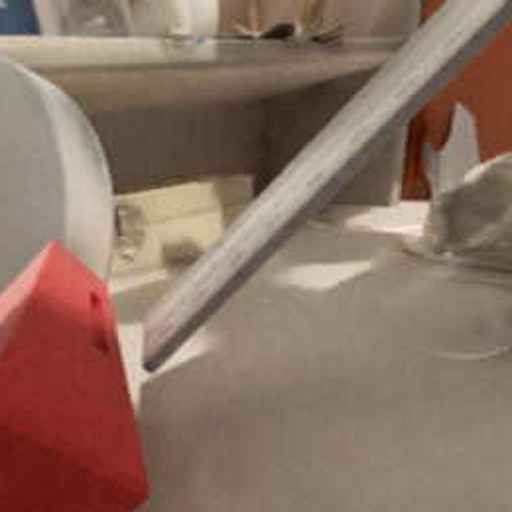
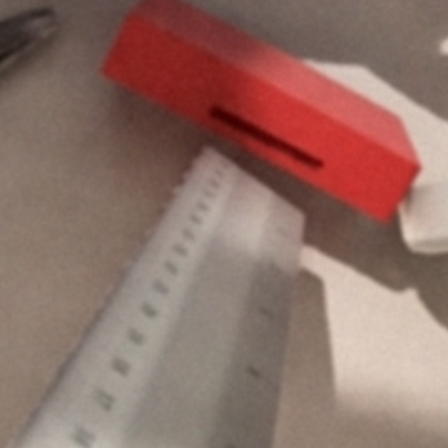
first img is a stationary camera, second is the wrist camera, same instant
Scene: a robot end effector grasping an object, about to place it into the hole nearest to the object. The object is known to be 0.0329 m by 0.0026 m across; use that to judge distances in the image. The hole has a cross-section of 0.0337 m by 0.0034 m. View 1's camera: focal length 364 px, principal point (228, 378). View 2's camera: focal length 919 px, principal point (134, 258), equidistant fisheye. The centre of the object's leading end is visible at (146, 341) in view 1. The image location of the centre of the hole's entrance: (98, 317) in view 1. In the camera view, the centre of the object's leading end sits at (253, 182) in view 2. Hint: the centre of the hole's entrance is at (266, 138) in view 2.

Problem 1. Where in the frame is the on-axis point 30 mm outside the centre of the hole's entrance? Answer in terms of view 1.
(201, 212)
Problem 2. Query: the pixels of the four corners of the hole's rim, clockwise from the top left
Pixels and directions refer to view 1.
(90, 290), (101, 299), (109, 356), (93, 344)
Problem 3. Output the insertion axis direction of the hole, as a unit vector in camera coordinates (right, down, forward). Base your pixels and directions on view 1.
[-0.72, 0.68, 0.10]
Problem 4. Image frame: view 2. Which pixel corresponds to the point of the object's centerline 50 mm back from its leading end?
(233, 240)
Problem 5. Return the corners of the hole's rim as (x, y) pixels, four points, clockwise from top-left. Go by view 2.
(213, 103), (325, 162), (318, 173), (207, 114)
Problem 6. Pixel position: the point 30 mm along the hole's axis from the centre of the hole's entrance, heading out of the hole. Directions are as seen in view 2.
(264, 174)
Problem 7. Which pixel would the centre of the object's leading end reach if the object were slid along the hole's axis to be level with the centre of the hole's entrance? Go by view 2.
(253, 180)
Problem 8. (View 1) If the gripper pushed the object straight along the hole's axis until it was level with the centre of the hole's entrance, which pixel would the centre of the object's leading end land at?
(139, 348)
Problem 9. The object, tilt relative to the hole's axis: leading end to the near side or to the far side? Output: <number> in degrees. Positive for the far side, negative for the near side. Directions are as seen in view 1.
5
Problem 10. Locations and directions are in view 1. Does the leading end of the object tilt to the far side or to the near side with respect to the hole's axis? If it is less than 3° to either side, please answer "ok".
Far side
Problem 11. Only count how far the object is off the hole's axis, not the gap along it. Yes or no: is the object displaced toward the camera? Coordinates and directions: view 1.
No
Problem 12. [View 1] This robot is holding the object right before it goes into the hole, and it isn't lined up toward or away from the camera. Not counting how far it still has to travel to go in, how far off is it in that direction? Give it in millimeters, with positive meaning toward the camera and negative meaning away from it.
-6 mm
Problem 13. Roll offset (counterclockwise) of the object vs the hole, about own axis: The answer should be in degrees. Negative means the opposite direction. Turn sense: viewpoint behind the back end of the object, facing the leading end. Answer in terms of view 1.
-7
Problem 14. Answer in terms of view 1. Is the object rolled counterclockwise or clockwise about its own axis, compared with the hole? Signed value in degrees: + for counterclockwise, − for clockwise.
-7
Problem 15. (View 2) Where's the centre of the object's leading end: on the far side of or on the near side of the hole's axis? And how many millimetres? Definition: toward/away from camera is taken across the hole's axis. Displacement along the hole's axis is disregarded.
Far side, 12 mm
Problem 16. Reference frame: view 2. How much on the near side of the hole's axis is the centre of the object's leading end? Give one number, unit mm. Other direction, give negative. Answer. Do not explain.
-12
